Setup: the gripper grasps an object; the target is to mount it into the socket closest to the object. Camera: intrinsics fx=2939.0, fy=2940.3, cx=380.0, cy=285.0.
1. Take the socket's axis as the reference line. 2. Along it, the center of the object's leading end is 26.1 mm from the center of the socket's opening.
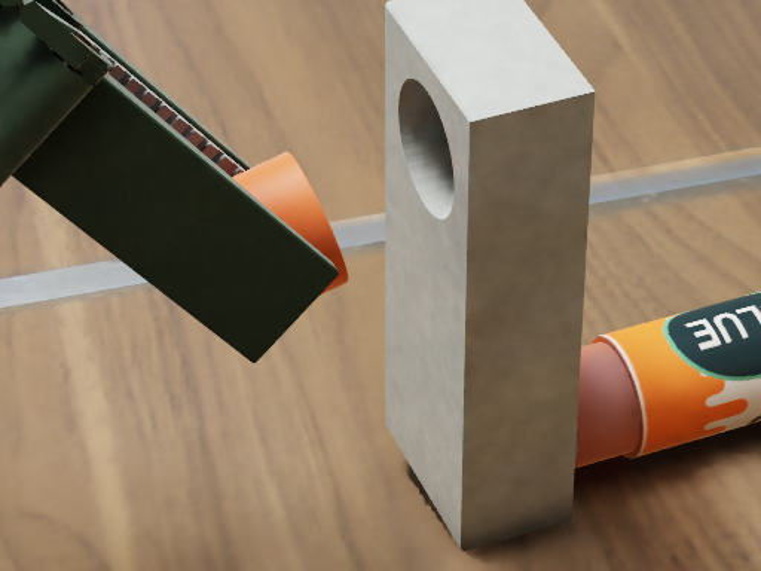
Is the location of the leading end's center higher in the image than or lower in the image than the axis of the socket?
lower
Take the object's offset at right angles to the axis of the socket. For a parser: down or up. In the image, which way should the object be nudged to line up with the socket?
up
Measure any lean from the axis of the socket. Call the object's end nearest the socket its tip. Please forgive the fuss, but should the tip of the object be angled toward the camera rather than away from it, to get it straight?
No
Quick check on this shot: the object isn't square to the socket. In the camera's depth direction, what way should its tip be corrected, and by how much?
Away from the camera, 9°
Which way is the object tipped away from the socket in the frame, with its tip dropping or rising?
rising
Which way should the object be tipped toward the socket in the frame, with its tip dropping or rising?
dropping
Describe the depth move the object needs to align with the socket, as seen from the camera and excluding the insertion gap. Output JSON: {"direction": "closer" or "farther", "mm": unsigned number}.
{"direction": "farther", "mm": 5.6}
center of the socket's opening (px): (425, 148)
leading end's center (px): (317, 216)
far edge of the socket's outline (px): (404, 154)
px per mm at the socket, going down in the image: 5.1
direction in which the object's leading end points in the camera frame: [0.90, -0.42, 0.12]
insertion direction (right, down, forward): [0.93, -0.24, 0.29]
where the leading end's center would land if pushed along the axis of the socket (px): (444, 185)
